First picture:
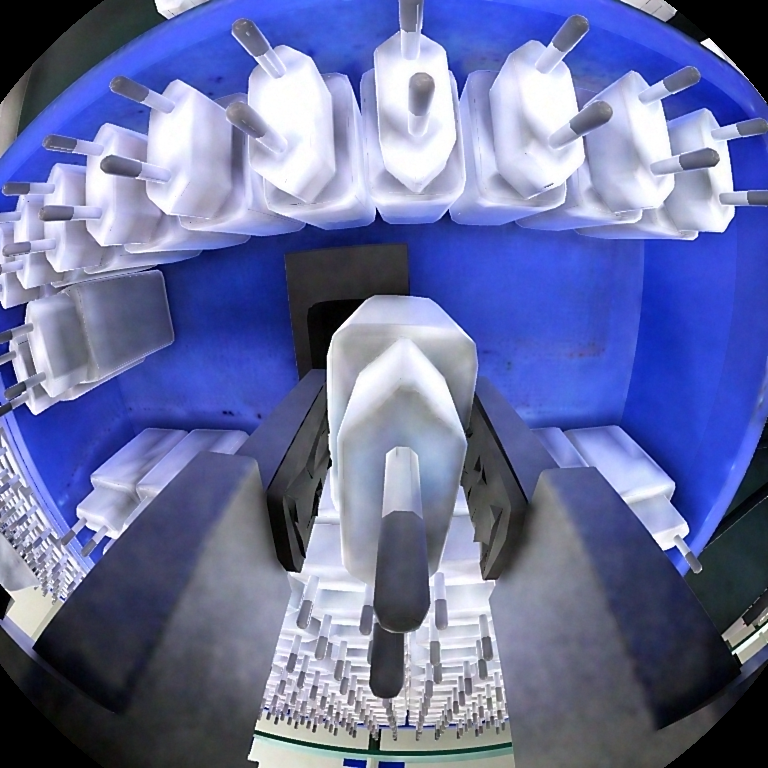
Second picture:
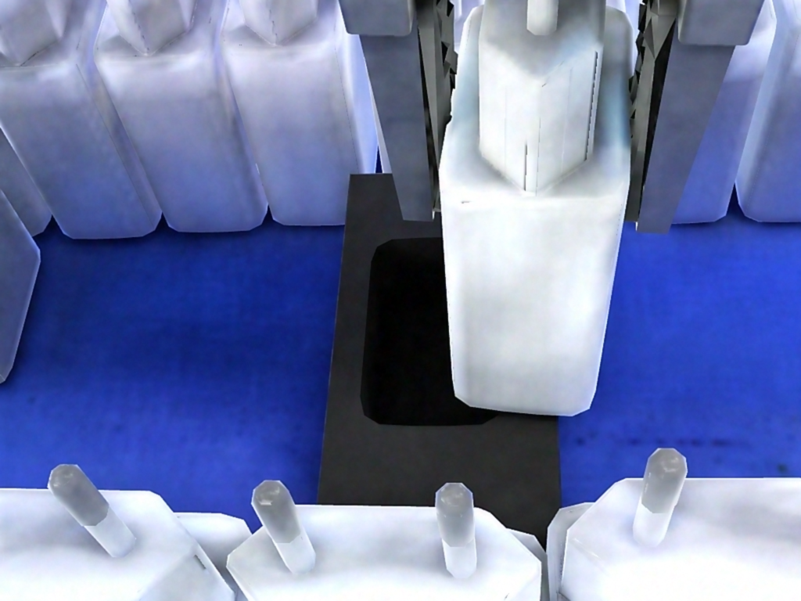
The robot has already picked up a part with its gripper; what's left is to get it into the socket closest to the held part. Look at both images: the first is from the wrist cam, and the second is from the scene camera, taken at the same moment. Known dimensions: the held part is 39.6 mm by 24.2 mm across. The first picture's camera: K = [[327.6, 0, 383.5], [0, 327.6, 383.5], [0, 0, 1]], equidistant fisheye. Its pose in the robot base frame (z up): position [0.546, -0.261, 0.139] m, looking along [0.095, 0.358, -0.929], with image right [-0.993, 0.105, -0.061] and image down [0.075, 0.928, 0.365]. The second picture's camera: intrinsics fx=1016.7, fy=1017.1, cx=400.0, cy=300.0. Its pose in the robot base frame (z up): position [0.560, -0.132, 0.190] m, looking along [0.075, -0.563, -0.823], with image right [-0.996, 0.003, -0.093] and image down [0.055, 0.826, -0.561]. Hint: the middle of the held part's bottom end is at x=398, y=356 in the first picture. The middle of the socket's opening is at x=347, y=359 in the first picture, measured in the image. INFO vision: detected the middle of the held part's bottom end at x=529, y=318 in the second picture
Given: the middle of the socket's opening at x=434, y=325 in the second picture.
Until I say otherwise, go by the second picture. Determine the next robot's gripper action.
Turn the part 6° counterclockwise, as seen from its rear end. Shift the part 17.1 mm left. Then slide it straight in.
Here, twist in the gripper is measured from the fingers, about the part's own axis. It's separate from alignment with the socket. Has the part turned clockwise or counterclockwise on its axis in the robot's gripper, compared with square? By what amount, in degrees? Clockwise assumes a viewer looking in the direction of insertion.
clockwise, 1°
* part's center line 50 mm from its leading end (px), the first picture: x=397, y=430
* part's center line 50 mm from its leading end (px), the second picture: x=539, y=116
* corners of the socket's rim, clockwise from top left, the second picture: x=372, y=238, x=502, y=236, x=503, y=426, x=357, y=425
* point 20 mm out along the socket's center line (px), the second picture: x=426, y=259
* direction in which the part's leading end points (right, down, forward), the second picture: [0.07, 0.57, 0.82]
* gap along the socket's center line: 0.8 mm
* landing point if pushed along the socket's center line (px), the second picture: x=529, y=320
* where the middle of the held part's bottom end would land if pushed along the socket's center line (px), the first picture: x=398, y=355
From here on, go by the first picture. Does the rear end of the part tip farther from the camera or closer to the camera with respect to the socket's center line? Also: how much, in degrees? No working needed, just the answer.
closer, 1°
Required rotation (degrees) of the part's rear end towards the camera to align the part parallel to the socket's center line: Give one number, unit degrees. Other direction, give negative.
-1
